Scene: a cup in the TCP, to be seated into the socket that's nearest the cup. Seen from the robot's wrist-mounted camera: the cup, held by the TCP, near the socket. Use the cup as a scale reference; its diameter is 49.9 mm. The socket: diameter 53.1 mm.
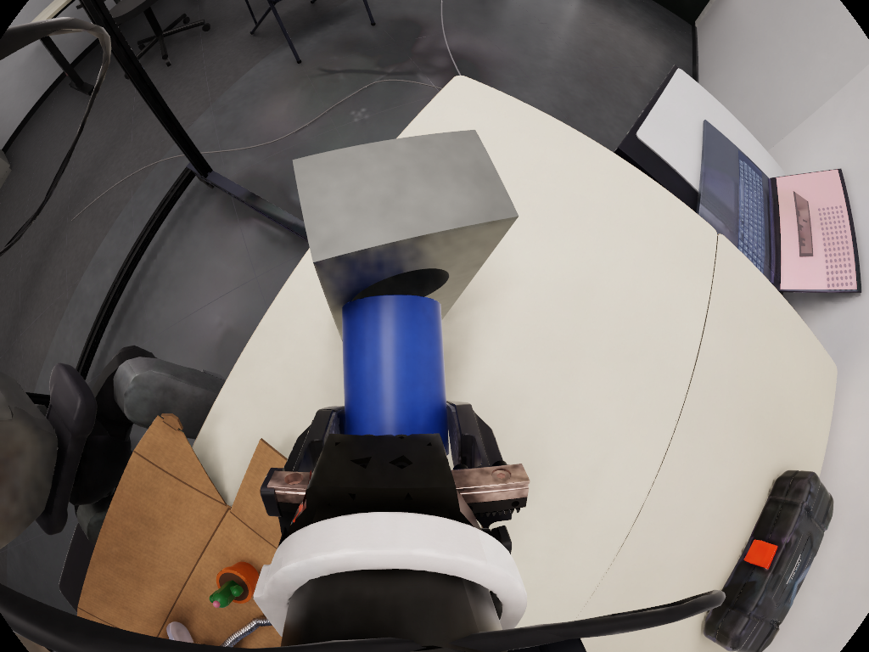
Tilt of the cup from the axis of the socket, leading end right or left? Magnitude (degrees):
Right, 15 degrees
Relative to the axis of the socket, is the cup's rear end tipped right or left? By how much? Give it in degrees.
Left, 15 degrees
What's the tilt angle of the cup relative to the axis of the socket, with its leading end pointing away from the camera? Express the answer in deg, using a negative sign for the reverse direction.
-1
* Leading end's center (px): (391, 307)
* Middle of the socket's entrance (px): (400, 292)
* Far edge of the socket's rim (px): (403, 305)
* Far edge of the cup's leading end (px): (395, 317)
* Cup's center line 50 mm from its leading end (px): (395, 407)
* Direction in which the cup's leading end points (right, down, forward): [-0.06, -0.98, 0.17]
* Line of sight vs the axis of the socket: 73 degrees
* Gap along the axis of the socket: 7 mm
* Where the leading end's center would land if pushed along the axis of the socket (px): (387, 295)
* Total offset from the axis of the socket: 7 mm
